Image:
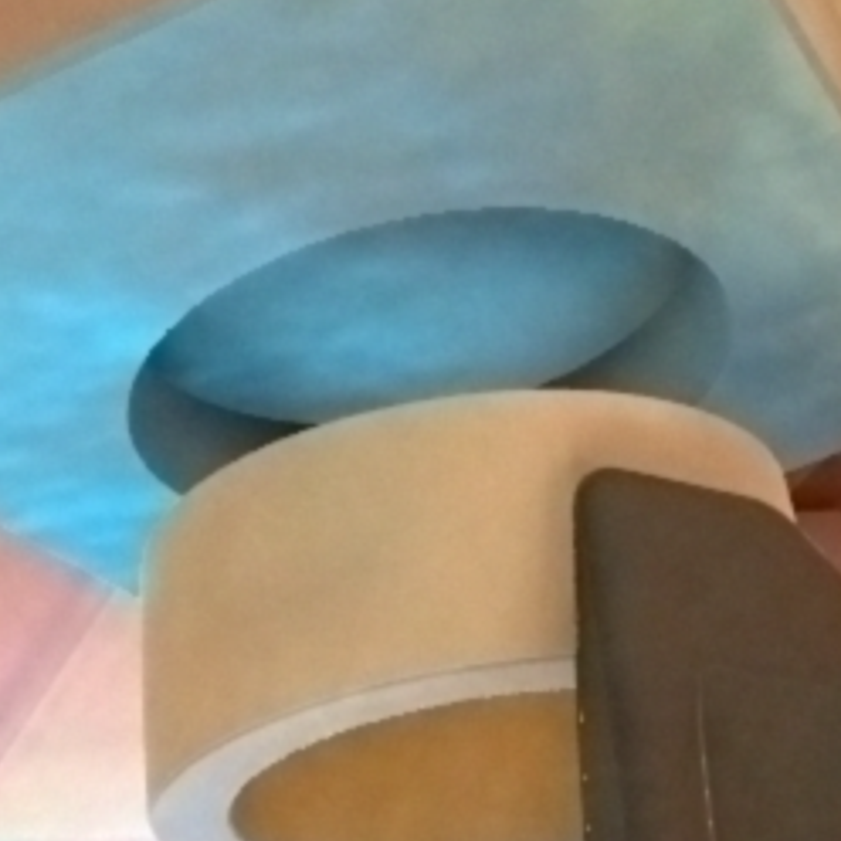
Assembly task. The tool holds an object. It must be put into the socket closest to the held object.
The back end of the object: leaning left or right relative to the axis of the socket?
left
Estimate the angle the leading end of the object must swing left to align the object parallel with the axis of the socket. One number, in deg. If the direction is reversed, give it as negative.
3
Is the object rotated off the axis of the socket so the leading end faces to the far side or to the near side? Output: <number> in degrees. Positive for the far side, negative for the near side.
-2
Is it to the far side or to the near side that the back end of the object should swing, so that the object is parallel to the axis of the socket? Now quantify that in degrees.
near side, 2 degrees
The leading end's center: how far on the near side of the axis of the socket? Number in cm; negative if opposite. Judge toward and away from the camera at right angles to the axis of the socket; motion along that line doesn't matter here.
0.3
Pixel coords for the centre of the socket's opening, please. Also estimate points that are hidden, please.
(437, 386)
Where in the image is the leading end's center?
(469, 543)
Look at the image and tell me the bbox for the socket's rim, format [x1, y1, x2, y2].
[128, 207, 731, 532]
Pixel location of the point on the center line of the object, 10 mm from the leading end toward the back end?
(488, 700)
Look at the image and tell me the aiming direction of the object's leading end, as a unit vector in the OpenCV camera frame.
[-0.15, -0.81, 0.57]
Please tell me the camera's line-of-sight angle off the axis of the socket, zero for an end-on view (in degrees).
60 degrees
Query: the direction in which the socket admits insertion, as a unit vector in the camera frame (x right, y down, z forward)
[-0.20, -0.78, 0.59]
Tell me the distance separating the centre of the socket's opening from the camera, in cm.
14.0 cm
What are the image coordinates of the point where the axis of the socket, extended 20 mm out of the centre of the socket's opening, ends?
(489, 668)
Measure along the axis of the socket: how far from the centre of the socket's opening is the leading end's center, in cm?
1.3 cm
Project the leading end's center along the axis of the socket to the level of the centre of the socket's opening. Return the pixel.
(435, 360)
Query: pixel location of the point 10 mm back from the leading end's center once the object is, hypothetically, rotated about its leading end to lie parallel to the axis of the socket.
(498, 696)
